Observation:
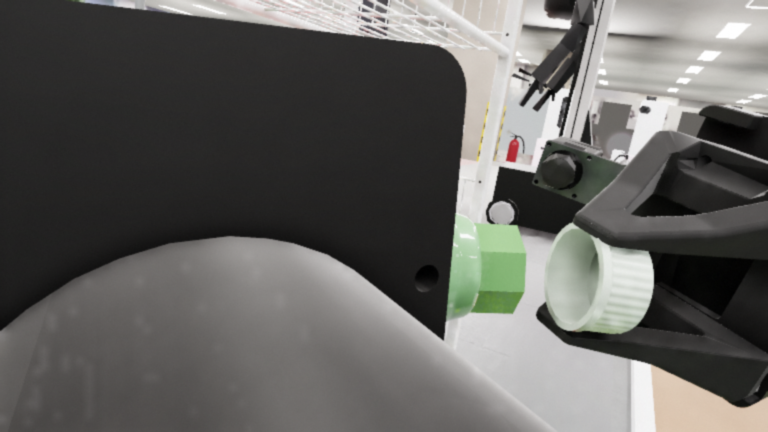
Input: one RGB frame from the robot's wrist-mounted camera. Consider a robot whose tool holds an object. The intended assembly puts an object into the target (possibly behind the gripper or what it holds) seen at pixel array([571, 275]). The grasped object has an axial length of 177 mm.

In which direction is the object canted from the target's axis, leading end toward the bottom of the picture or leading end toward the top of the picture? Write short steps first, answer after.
Leading end at [508, 267]
10 mm back along its center line: [475, 266]
If it were straight, that would be at [475, 263]
The difference has a component of 2.9 px toward the bottom of the picture
At about 3.47 px/mm, that's 2.9 / 3.47 = 0.8 mm
Its rear end leans asin(0.8 / 10) = 5° that way, so its leading end points toward the top of the picture
Final answer: Up

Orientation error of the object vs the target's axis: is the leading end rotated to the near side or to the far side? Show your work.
Leading end at [508, 267]
10 mm back along its center line: [475, 266]
If it were straight, that would be at [475, 263]
The difference has a component of 0.4 px to the far side
At about 1.18 px/mm, that's 0.4 / 1.18 = 0.3 mm
Its rear end leans asin(0.3 / 10) = 2° that way, so its leading end points to the near side
Final answer: Near side
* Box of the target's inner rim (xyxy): [547, 228, 599, 323]
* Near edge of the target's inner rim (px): [599, 279]
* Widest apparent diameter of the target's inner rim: 96 px
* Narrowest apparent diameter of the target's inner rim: 51 px
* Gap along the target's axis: 19.7 mm
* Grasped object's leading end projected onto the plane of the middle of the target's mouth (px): [570, 275]
